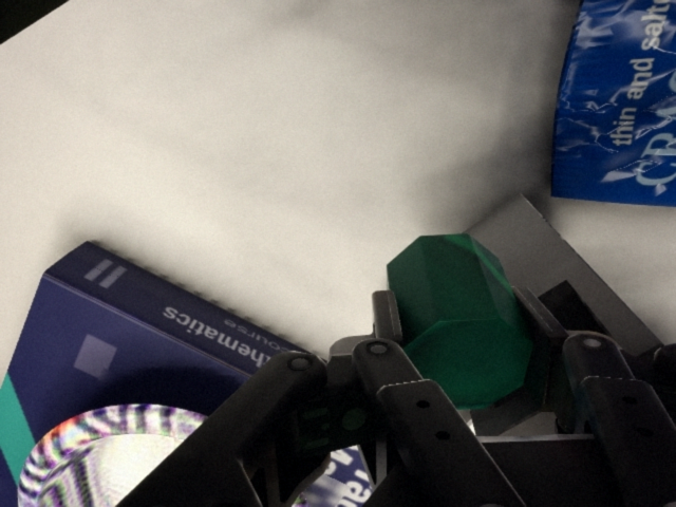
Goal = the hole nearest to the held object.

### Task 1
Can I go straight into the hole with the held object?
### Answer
Not yet. Tilt the held object's back end 12° right and 11° to the far side, pivoting on its leading end. Turn it 7° counterclockwise, as seen from its back end. Shift the held object 12.7 mm right and 4.0 mm to the far side. Then guide it straight in.
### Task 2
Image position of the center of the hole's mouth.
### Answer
[534, 338]
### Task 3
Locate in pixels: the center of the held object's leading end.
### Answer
[490, 347]
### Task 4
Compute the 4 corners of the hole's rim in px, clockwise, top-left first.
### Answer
[471, 337], [566, 278], [616, 341], [495, 409]
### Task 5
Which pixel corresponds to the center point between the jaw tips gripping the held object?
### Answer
[447, 314]
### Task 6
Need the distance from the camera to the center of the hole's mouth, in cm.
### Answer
18.8 cm
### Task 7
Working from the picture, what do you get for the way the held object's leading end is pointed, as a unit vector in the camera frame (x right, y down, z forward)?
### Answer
[0.76, 0.53, 0.38]
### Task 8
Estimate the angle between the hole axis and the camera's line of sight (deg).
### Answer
56°
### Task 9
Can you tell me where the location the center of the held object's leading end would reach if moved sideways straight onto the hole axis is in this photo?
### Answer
[518, 318]
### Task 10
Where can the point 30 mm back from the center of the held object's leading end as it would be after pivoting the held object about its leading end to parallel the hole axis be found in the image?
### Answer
[436, 279]
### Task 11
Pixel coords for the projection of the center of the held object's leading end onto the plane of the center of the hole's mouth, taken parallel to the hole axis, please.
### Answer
[506, 367]
